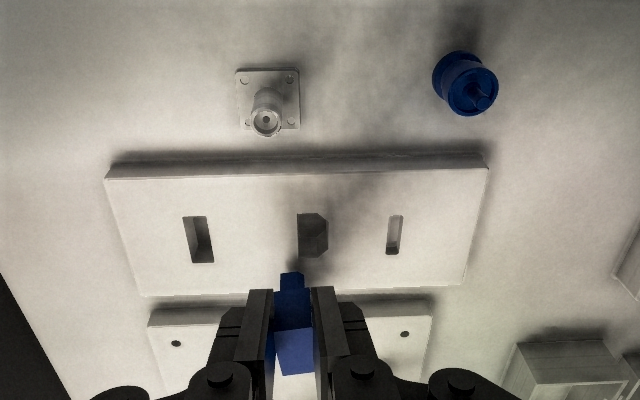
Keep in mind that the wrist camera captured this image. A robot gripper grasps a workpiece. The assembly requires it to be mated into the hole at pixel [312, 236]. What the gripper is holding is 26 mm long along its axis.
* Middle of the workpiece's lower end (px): [295, 289]
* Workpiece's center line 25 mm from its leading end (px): [296, 349]
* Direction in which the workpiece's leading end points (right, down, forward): [-0.06, -0.56, 0.83]
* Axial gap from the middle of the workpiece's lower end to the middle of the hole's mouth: 3.4 mm
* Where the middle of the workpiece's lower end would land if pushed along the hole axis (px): [295, 282]
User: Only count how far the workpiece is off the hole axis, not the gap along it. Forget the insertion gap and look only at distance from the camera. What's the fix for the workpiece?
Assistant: Move it toward the camera.
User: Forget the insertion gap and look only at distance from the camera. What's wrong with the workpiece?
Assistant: Too far from the camera.
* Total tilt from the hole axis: 1 deg
